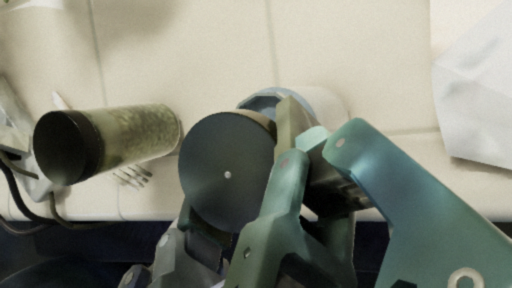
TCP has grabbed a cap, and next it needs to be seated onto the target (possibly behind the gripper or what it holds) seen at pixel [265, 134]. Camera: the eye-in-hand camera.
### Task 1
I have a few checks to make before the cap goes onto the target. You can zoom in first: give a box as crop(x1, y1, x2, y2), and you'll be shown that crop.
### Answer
crop(150, 0, 400, 250)
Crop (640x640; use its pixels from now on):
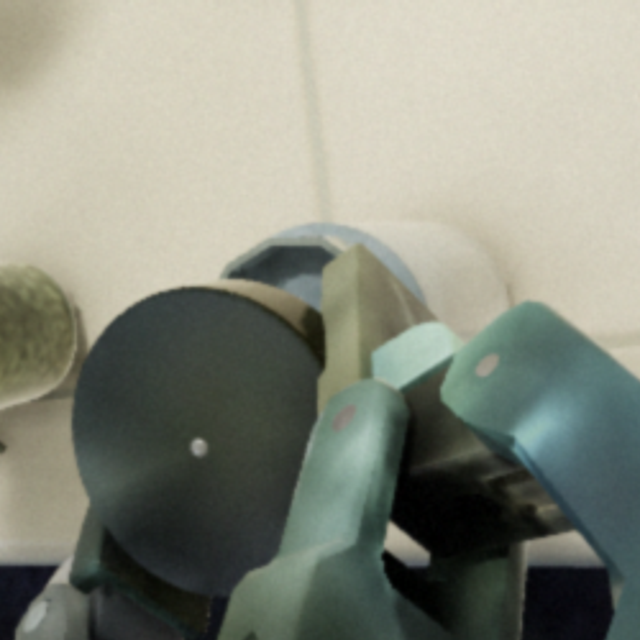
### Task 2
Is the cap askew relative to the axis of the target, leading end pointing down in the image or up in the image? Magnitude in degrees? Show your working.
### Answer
Leading end at (240, 427)
10 mm back along its center line: (207, 443)
If it were straight, that would be at (208, 441)
The difference has a component of 2.3 px down in the image
At about 7.17 px/mm, that's 2.3 / 7.17 = 0.3 mm
Its rear end leans asin(0.3 / 10) = 2° that way, so its leading end points up in the image
Answer: Up, 2 deg
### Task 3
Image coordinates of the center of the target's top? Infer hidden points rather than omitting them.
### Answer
(294, 344)
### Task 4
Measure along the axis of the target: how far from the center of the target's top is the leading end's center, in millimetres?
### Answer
28.6 mm
